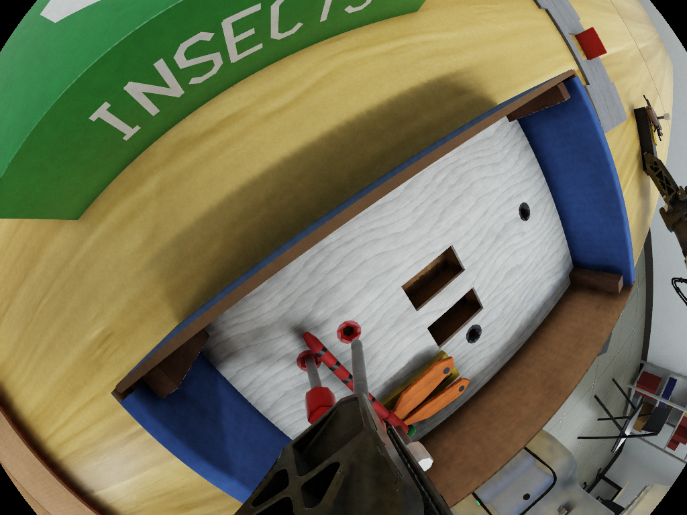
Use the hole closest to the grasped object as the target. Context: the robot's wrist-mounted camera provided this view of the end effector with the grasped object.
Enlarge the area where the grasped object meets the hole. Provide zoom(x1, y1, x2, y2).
zoom(300, 300, 410, 410)
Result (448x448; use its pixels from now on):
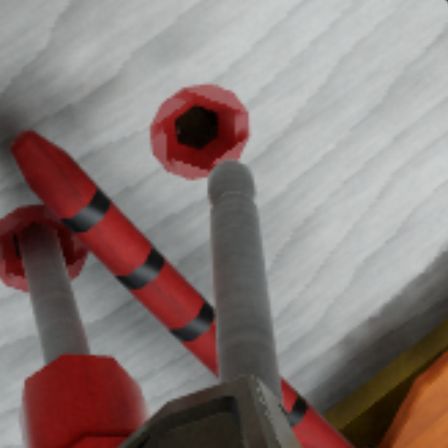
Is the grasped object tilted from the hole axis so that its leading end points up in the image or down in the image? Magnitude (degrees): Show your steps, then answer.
Leading end at x=229, y=165
20 mm back along its center line: x=242, y=304
If it were straight, that would be at x=303, y=268
The difference has a component of 33.0 px down in the image
At about 12.03 px/mm, that's 33.0 / 12.03 = 2.7 mm
Its tail end leans asin(2.7 / 20) = 8° that way, so its leading end points up in the image
=> up, 8 deg
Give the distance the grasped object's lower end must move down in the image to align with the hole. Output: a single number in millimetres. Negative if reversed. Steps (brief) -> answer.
Leading end at x=229, y=165, hole at x=200, y=132
Gap along the axis ≈ 13.2 mm
Pushed straight in, it lands at x=193, y=115
Its miss has a component of 18.0 px up in the image
Scale that way ≈ 9.46 px/mm
Offset = 18.0 / 9.46 = 1.9 mm
=> +1.9
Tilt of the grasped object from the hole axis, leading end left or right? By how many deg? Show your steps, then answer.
Leading end at x=229, y=165
20 mm back along its center line: x=242, y=304
If it were straight, that would be at x=303, y=268
The difference has a component of 57.3 px left
At about 13.59 px/mm, that's 57.3 / 13.59 = 4.2 mm
Its tail end leans asin(4.2 / 20) = 12° that way, so its leading end points right
=> right, 12 deg
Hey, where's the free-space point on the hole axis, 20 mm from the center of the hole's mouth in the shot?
x=258, y=216
